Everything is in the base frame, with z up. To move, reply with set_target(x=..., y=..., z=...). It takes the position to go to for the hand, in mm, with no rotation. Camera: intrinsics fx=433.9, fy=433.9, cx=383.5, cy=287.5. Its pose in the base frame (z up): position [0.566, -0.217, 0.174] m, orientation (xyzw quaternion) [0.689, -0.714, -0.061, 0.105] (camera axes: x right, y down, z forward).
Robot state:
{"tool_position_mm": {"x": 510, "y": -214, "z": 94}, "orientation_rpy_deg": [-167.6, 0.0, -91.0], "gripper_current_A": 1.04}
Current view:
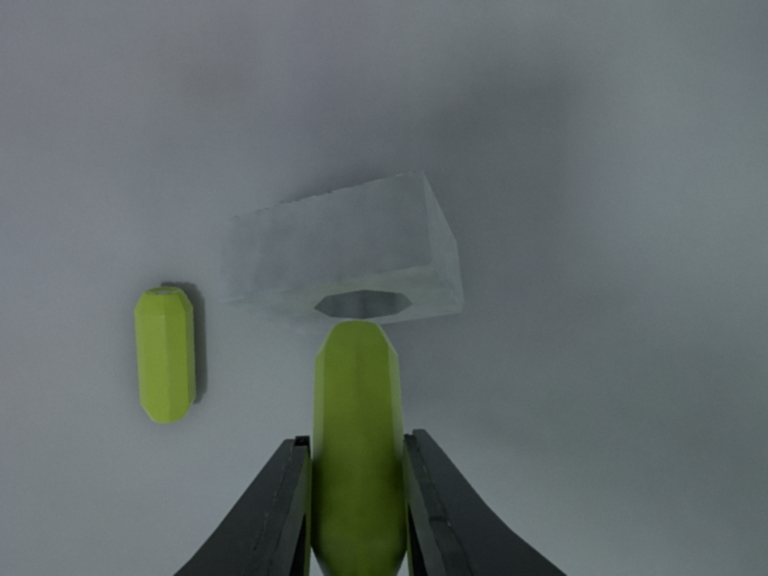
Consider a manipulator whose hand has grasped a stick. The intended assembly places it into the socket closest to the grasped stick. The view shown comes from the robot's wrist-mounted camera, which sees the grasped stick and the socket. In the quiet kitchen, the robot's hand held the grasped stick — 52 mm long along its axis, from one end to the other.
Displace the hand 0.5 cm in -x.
set_target(x=505, y=-214, z=94)
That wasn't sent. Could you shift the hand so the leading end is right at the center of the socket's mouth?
set_target(x=516, y=-216, z=92)
